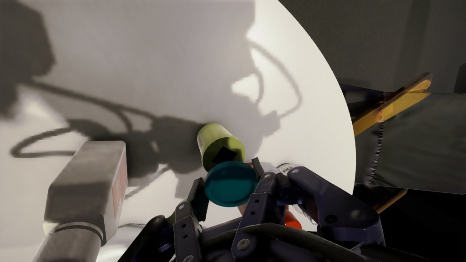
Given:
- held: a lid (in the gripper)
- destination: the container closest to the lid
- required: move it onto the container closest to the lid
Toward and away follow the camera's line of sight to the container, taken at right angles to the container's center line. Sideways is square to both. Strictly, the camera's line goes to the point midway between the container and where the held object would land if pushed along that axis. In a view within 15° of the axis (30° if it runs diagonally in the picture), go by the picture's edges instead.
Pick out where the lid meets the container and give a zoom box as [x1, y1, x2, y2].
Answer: [180, 130, 290, 240]
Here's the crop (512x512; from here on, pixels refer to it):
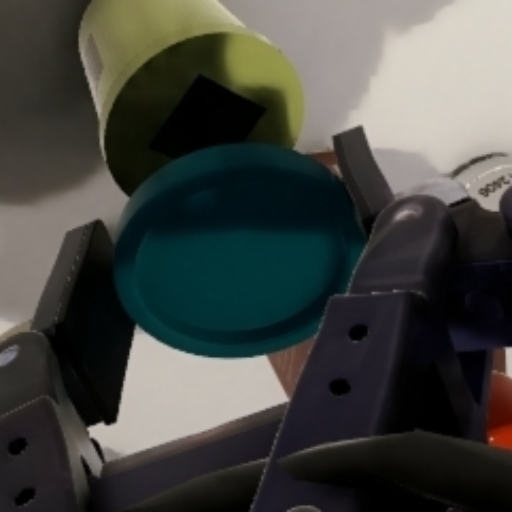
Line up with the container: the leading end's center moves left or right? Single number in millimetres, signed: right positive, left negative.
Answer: +6.9
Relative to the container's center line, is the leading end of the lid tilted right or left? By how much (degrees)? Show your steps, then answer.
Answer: Leading end at (238, 244)
10 mm back along its center line: (243, 280)
If it were straight, that would be at (256, 276)
The difference has a component of 13.5 px left
At about 5.21 px/mm, that's 13.5 / 5.21 = 2.6 mm
Its back end leans asin(2.6 / 10) = 15° that way, so its leading end points right
So: right, 15°
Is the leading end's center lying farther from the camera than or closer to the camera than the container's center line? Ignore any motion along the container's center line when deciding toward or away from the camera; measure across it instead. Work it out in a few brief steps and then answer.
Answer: Leading end at (238, 244), container at (208, 127)
Gap along the axis ≈ 19.9 mm
Pushed straight on, it lands at (207, 188)
Its miss has a component of 51.8 px farther from the camera
Scale that way ≈ 3.57 px/mm
Offset = 51.8 / 3.57 = 14.5 mm
So: farther
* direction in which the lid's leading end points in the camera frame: [-0.10, -0.45, 0.89]
